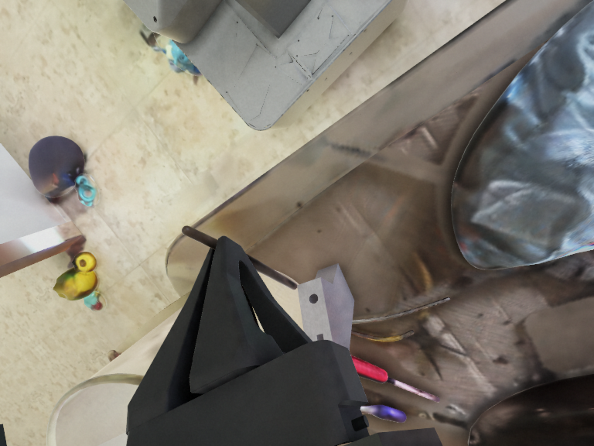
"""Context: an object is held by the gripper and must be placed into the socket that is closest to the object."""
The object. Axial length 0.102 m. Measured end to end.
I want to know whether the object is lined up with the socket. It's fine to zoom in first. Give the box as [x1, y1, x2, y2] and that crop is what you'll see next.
[250, 240, 350, 340]
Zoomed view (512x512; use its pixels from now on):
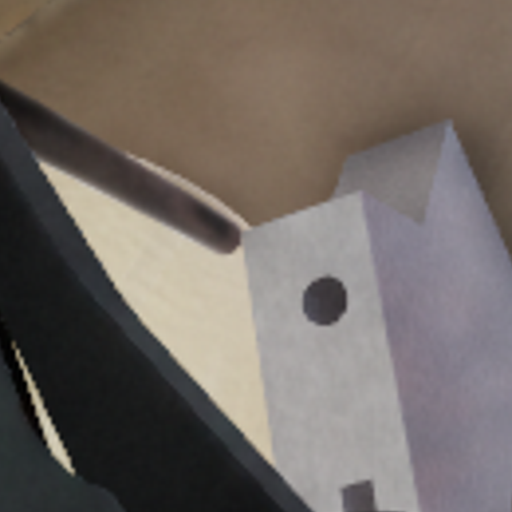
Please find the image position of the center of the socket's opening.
x=324, y=300
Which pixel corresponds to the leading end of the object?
x=232, y=241
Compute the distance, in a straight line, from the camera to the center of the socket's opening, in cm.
23.0 cm
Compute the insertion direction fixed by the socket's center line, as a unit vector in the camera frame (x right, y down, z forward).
[0.50, 0.39, 0.77]
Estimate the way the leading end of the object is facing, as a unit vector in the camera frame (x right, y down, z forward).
[0.47, 0.41, 0.78]
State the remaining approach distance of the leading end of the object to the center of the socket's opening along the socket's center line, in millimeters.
16.1 mm
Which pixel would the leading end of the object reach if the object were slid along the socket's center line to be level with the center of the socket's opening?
x=289, y=268
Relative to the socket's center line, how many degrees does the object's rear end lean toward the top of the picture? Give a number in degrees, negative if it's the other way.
1.2
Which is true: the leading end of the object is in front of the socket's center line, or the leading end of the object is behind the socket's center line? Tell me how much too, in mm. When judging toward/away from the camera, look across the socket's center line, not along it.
7.3 mm behind
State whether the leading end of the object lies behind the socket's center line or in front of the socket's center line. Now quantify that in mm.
7.3 mm behind
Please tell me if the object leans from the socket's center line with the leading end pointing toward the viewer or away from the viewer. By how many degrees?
1.1° away
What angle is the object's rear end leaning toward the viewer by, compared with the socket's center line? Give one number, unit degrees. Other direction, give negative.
1.1
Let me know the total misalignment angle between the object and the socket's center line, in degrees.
1.7
